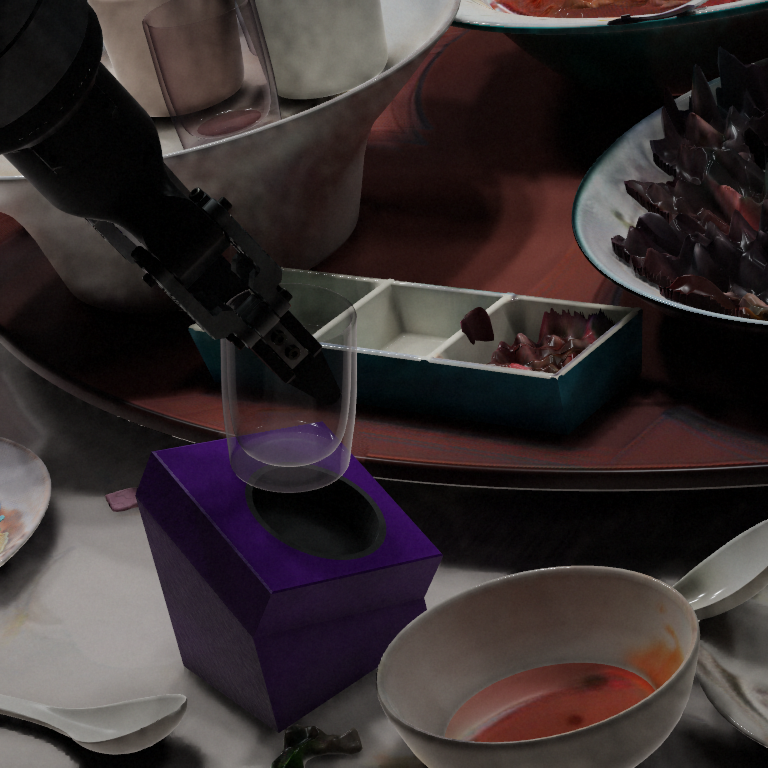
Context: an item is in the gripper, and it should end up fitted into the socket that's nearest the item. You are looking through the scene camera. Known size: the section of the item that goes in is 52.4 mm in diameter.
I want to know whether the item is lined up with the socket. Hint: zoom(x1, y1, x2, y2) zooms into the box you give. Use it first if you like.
zoom(70, 330, 430, 690)
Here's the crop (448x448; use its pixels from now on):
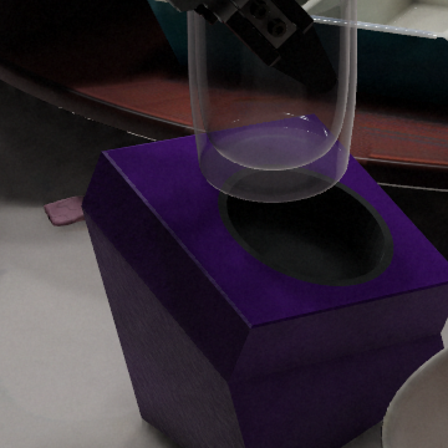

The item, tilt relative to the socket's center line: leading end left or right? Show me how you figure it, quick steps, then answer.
Leading end at (273,164)
30 mm back along its center line: (272,85)
If it were straight, that would be at (302,93)
The difference has a component of 30.4 px left
At about 3.08 px/mm, that's 30.4 / 3.08 = 9.9 mm
Its rear end leans asin(9.9 / 30) = 19° that way, so its leading end points right
Final answer: right

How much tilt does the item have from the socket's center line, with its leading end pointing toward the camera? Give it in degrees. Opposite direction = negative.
1

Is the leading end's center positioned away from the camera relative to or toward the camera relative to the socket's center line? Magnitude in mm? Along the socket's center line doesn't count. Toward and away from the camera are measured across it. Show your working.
Leading end at (273,164), socket at (306,224)
Gap along the axis ≈ 7.9 mm
Pushed straight in, it lands at (266,182)
Its miss has a component of 23.2 px away from the camera
Scale that way ≈ 1.75 px/mm
Offset = 23.2 / 1.75 = 13.3 mm
Final answer: away, 13.3 mm

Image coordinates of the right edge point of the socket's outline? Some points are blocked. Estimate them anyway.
(383,255)

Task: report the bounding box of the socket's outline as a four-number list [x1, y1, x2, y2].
[226, 170, 385, 279]

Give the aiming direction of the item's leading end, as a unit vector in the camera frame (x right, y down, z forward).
[-0.01, 0.86, 0.50]

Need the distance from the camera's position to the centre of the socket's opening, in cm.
117.2 cm
